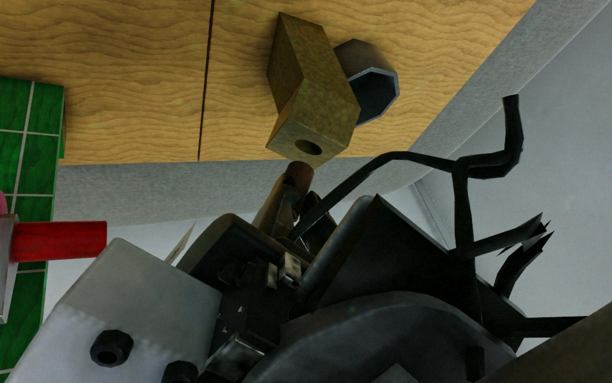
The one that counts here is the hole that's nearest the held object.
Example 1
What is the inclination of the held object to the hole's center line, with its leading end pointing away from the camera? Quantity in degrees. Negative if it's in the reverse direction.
20
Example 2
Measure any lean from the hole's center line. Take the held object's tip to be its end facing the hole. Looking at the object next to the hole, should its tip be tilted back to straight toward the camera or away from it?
Its tip should be tilted back toward the camera.
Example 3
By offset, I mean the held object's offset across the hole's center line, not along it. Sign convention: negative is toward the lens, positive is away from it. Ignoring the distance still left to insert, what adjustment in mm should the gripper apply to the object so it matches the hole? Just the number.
5.4
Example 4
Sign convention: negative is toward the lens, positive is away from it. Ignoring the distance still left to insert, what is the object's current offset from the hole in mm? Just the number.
-5.4
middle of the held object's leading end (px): x=301, y=170
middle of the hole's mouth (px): x=308, y=147
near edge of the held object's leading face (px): x=304, y=161
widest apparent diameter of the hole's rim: 29 px
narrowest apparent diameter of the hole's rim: 12 px
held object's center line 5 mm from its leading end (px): x=298, y=177
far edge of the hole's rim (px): x=306, y=153
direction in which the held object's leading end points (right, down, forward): [0.28, -0.74, 0.61]
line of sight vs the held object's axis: 49°
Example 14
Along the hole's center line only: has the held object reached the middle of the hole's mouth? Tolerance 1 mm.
no
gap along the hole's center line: 16.6 mm
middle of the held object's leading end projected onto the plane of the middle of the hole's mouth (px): x=311, y=144
